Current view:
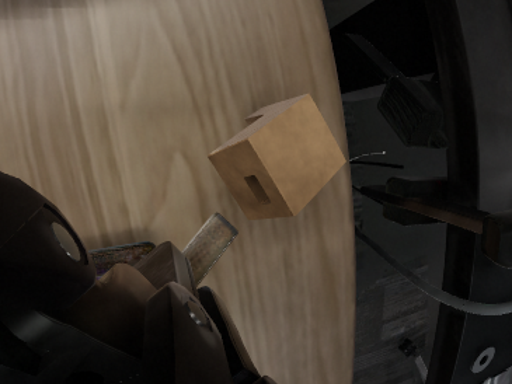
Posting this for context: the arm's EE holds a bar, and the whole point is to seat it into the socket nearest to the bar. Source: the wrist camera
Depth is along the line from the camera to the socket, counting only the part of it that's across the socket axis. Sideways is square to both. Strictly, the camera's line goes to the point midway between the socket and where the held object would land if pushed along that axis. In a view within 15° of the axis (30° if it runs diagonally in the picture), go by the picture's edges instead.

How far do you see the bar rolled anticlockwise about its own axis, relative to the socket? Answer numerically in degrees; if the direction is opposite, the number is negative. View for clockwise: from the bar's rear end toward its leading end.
12
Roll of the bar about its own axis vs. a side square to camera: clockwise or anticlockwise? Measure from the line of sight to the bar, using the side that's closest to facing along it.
Clockwise
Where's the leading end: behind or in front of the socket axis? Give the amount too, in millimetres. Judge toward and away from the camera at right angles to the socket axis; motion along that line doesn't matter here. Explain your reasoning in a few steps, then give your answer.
Leading end at x=225, y=223, socket at x=257, y=190
Gap along the axis ≈ 9.9 mm
Pushed straight in, it lands at x=247, y=204
Its miss has a component of 16.9 px away from the viewer
Scale that way ≈ 1.78 px/mm
Offset = 16.9 / 1.78 = 9.5 mm
Final answer: 9.5 mm behind
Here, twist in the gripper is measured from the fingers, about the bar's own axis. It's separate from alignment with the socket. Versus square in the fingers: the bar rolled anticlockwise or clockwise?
Anticlockwise
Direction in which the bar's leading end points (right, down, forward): [0.59, -0.67, 0.45]
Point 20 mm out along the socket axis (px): x=208, y=233
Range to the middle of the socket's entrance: 10.0 cm
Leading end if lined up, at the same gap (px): x=234, y=210
